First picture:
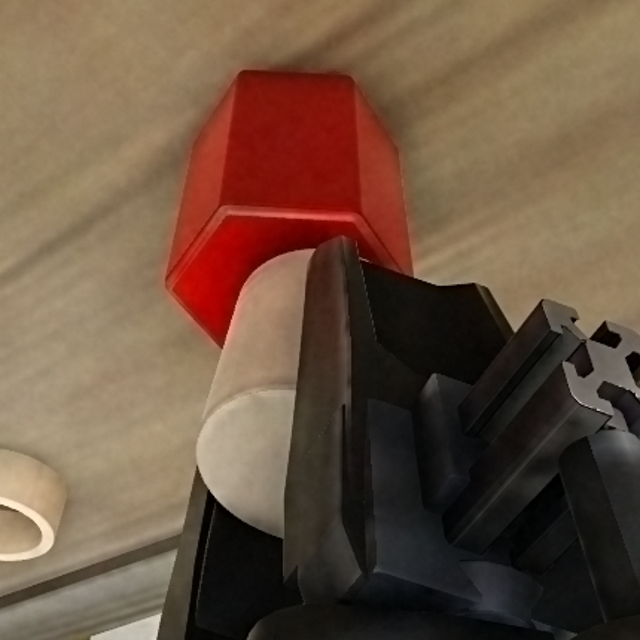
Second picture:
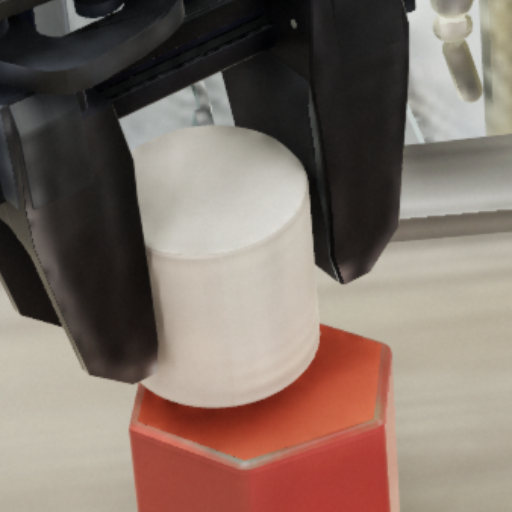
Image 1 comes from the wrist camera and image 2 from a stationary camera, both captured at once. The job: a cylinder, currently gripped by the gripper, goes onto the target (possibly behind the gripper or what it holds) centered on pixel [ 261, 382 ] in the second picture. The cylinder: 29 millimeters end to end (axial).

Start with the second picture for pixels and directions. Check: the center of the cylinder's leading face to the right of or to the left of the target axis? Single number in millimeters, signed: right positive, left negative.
-5.3
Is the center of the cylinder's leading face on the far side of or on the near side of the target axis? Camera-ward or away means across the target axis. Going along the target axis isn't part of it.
Far side
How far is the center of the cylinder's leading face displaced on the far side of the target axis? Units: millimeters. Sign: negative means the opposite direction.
3.1
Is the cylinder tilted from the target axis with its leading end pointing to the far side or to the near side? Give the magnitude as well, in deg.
11 degrees to the far side
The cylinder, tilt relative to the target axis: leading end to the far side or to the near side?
Far side
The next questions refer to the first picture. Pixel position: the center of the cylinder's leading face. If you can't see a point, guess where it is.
[325, 319]
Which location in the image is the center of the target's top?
[288, 295]
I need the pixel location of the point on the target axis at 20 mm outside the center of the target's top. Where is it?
[283, 399]
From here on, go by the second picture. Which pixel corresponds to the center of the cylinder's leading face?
[221, 342]
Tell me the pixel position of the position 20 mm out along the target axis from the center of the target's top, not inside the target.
[251, 263]
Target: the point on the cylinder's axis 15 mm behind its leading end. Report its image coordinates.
[213, 264]
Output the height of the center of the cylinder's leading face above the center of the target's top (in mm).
5.4
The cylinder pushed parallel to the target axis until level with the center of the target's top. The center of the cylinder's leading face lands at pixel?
[224, 373]
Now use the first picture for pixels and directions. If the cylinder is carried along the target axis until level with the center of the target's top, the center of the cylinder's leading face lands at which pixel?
[325, 293]
